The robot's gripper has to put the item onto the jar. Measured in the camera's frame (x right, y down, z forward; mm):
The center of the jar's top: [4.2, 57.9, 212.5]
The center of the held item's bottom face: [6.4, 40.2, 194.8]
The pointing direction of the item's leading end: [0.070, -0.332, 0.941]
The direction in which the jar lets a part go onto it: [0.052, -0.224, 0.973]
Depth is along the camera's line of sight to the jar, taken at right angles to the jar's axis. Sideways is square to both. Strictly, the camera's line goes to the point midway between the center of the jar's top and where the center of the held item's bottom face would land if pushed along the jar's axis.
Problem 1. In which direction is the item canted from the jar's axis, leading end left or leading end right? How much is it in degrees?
right, 1°
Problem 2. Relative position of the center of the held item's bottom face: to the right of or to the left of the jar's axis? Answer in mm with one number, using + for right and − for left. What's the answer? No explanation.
2
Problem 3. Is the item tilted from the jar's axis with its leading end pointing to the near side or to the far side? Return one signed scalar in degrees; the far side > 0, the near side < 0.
-7
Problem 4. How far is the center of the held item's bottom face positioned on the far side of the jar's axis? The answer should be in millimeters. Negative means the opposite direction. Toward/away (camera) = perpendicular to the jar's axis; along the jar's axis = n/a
-21
